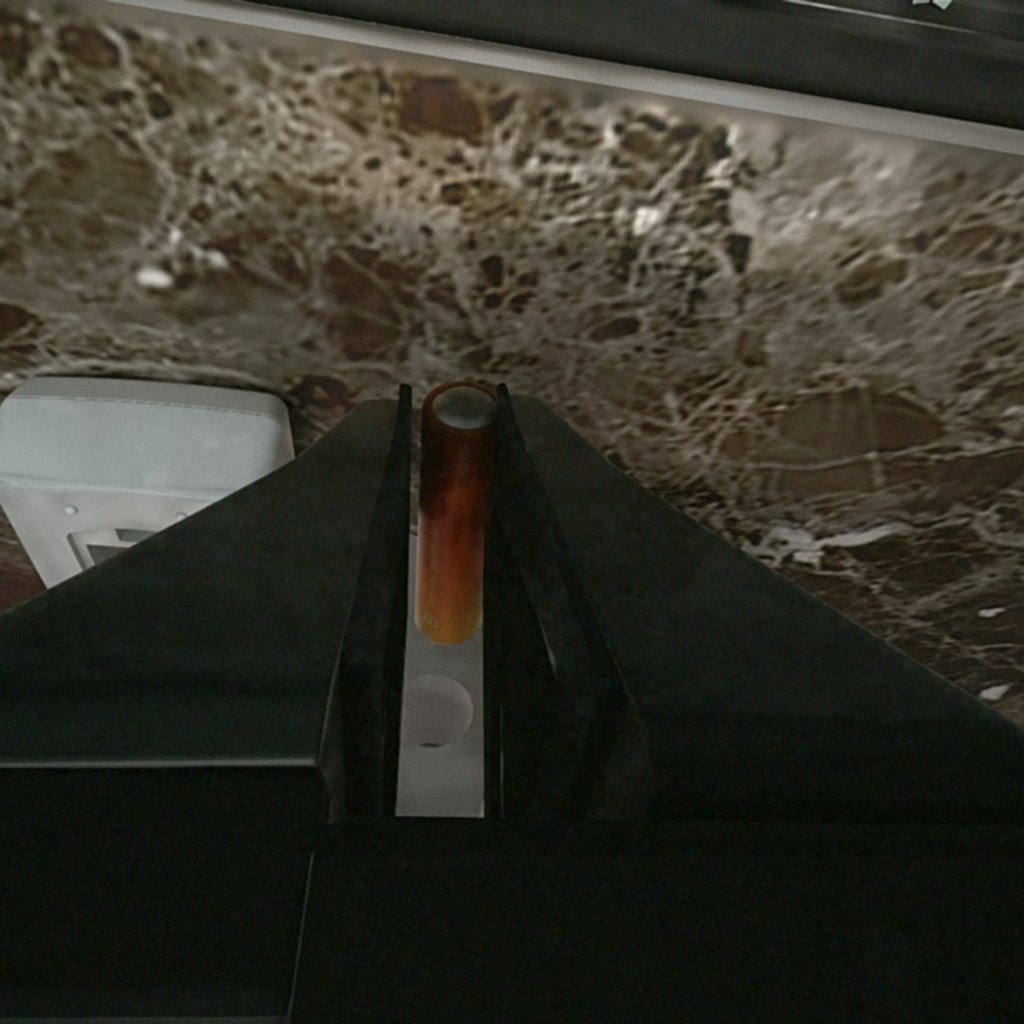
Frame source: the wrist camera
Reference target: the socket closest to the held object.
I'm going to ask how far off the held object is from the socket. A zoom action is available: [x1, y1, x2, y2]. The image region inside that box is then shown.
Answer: [160, 350, 670, 860]
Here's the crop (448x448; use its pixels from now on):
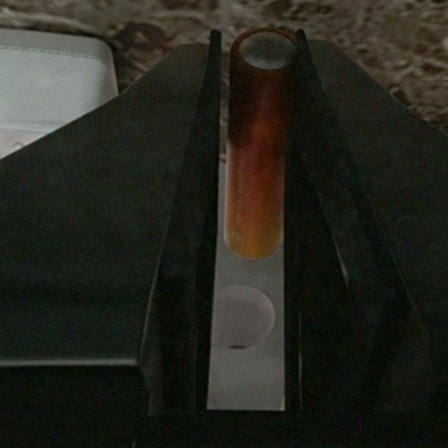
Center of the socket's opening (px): [238, 315]
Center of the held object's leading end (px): [253, 240]
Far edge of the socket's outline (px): [240, 284]
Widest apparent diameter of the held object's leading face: 57 px
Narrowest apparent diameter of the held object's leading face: 47 px
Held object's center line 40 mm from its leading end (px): [266, 69]
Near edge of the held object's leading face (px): [251, 264]
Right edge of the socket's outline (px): [275, 317]
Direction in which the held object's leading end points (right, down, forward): [-0.10, 0.68, 0.73]
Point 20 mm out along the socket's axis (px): [241, 260]
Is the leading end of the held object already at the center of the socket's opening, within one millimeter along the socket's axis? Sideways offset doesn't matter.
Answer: No
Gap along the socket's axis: 30.0 mm
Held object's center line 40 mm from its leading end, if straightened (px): [263, 69]
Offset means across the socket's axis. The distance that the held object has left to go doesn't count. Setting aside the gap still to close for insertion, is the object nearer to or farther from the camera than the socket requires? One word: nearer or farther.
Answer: nearer
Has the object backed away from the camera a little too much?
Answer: No
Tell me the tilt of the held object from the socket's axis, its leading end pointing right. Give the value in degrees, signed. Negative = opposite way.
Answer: -0.6
